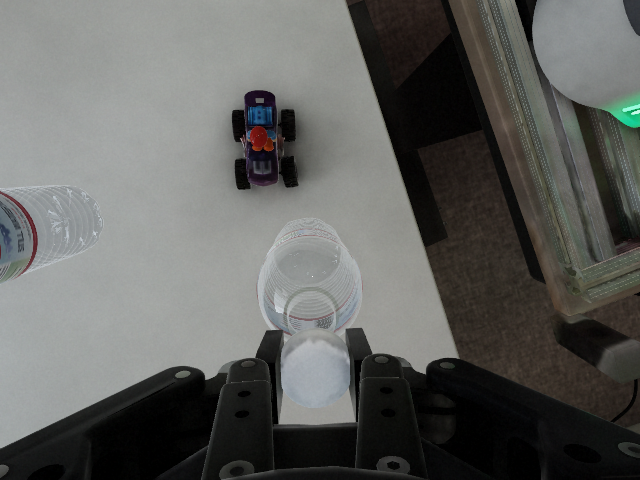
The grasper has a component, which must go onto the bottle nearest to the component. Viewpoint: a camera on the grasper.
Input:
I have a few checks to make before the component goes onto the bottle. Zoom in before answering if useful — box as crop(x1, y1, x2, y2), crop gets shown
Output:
crop(250, 280, 400, 430)
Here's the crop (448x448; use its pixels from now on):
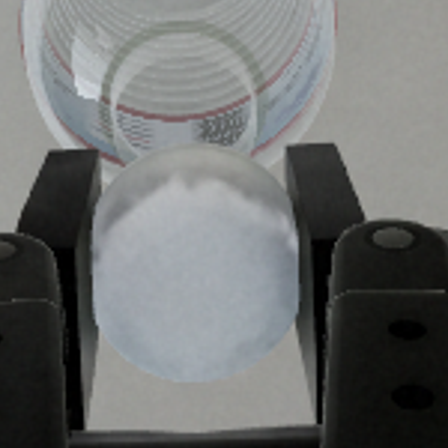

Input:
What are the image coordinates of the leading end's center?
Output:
(194, 244)

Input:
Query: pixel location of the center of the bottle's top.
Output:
(184, 125)

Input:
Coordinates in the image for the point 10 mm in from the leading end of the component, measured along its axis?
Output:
(195, 276)

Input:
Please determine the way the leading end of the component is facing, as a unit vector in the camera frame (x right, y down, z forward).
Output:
[-0.03, -0.09, 1.00]

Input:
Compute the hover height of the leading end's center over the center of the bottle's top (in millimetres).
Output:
26.5

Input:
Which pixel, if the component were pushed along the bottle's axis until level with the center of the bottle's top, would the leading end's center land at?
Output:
(188, 166)

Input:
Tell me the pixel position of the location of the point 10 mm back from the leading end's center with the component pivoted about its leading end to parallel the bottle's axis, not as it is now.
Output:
(196, 281)

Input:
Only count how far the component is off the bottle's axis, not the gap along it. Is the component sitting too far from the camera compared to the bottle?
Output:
Yes

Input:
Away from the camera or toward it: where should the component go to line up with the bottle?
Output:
Toward it

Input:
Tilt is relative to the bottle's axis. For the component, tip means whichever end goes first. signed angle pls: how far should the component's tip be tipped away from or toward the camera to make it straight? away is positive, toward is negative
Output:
-4°

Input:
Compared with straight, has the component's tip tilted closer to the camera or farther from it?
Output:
Farther from the camera.

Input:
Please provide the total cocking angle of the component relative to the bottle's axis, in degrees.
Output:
4
